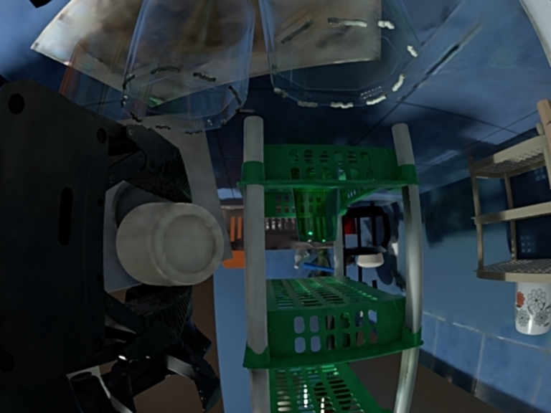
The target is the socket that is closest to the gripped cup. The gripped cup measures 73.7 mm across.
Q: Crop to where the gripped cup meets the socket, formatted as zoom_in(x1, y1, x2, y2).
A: zoom_in(10, 120, 230, 340)
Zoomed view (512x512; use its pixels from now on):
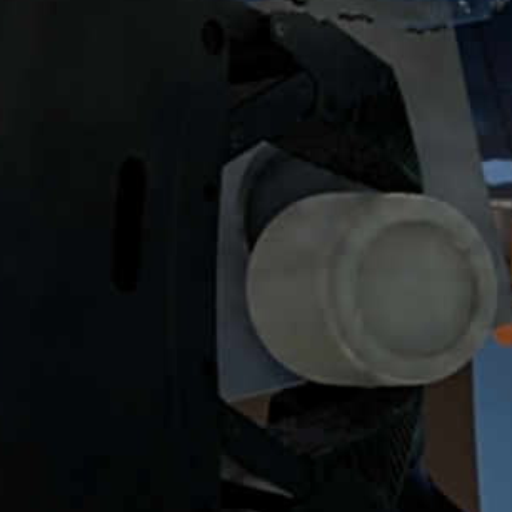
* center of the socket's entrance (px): (327, 210)
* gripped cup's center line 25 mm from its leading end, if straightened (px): (341, 289)
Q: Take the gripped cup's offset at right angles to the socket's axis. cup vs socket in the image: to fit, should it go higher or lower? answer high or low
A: high
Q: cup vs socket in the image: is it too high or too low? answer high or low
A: low
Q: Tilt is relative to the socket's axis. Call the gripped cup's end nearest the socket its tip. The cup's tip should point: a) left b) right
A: b
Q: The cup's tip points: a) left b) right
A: a
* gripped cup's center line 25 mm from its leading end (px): (356, 289)
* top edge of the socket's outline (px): (336, 118)
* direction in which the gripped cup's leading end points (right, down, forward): [-0.67, 0.13, 0.73]
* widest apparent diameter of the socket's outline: 189 px
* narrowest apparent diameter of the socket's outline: 182 px
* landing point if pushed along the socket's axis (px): (337, 289)
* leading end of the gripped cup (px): (338, 289)
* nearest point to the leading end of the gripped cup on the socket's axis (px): (328, 207)
